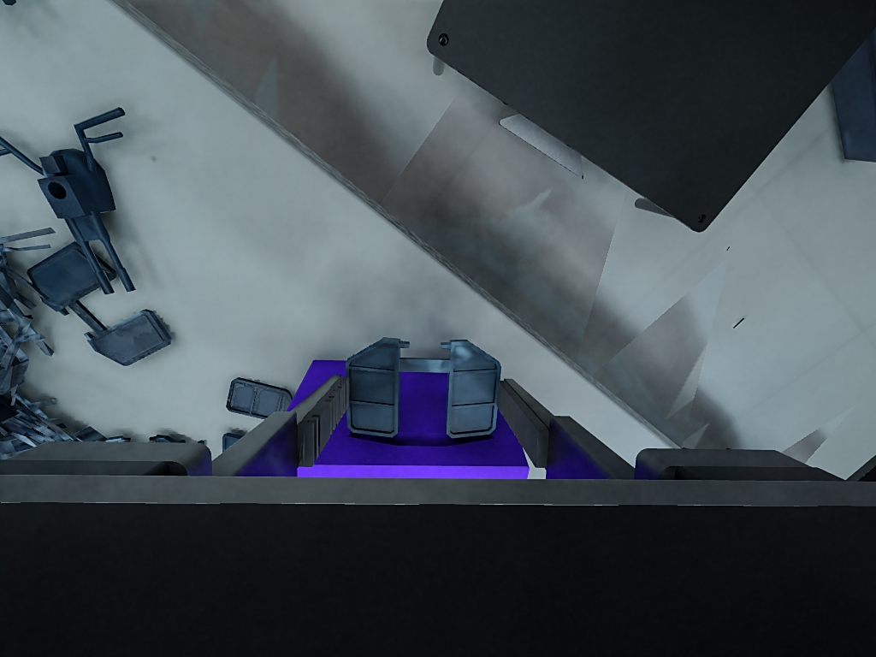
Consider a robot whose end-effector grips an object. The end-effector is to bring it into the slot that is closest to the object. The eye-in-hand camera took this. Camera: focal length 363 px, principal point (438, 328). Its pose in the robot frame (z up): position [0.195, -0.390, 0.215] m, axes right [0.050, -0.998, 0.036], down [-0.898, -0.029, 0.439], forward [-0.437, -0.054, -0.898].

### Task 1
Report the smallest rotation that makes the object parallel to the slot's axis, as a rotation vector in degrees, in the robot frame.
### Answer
[0, -10, 0]
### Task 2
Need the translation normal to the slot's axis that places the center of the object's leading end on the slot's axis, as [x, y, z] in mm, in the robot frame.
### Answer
[0.0, -0.2, -2.5]
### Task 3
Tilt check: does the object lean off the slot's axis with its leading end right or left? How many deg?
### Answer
0 degrees
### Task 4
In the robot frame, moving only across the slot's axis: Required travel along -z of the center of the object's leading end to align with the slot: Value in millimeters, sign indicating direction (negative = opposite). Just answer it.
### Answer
2.5
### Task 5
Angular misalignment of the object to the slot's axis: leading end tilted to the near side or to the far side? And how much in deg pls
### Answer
10 degrees to the near side
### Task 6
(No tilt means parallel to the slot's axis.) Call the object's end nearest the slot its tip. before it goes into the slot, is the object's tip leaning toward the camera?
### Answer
yes
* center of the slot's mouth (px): (422, 439)
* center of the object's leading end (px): (422, 434)
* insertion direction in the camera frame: [-0.05, 0.90, 0.44]
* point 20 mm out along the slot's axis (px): (423, 403)
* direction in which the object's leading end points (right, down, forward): [-0.04, 0.96, 0.27]
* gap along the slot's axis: 5.3 mm
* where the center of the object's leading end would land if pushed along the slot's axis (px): (421, 443)
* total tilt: 10 degrees
